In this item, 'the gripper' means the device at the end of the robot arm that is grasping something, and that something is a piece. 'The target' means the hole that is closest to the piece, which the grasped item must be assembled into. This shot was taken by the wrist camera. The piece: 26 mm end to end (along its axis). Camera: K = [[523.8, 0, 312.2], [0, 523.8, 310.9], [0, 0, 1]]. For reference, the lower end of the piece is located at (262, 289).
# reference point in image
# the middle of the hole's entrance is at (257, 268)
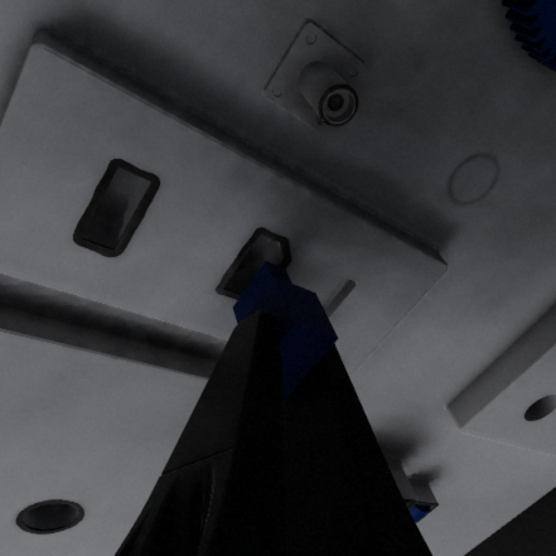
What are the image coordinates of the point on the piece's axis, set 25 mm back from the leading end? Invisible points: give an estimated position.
(288, 358)
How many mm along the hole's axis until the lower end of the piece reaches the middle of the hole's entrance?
4 mm
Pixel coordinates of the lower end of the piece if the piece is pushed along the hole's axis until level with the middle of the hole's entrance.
(258, 280)
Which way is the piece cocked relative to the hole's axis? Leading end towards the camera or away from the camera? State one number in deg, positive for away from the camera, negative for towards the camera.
-1
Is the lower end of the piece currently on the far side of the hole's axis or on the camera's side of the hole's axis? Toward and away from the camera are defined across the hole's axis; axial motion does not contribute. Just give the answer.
far side
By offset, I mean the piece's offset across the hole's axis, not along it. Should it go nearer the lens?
Yes
